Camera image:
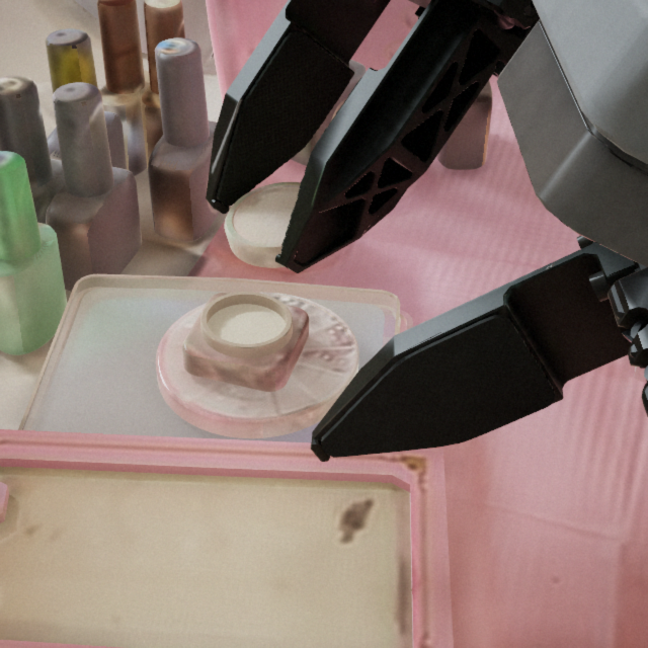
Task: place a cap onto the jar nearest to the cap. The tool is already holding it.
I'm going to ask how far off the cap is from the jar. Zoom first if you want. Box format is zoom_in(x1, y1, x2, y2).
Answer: zoom_in(190, 160, 480, 450)
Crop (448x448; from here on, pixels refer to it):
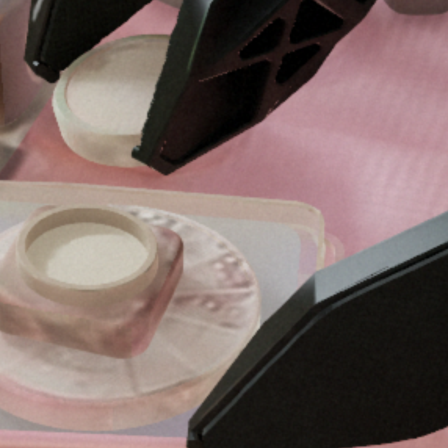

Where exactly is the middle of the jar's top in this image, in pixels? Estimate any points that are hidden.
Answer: x=86, y=245

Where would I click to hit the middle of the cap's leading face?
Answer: x=144, y=112

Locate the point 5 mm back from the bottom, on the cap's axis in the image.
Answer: x=139, y=89

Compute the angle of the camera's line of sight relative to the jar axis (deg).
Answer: 51°

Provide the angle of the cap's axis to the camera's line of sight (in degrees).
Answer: 53°

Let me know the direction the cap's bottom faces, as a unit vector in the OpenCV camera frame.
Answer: [0.17, 0.73, 0.66]

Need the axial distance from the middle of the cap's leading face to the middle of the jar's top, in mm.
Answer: 23 mm

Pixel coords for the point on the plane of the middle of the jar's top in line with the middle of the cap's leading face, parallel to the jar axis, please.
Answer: x=146, y=217

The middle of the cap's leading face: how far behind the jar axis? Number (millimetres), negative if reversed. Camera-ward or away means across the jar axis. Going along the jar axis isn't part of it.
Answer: 8

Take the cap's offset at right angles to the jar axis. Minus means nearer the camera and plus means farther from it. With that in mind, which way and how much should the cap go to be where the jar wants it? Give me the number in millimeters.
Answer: -8 mm

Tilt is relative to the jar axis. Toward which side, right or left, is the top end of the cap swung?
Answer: left

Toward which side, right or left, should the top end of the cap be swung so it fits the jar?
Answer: right

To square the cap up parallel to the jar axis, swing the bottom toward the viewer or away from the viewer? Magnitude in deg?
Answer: Toward, 3°

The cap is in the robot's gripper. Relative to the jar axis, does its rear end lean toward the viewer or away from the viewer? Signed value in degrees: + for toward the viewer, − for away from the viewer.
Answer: 3
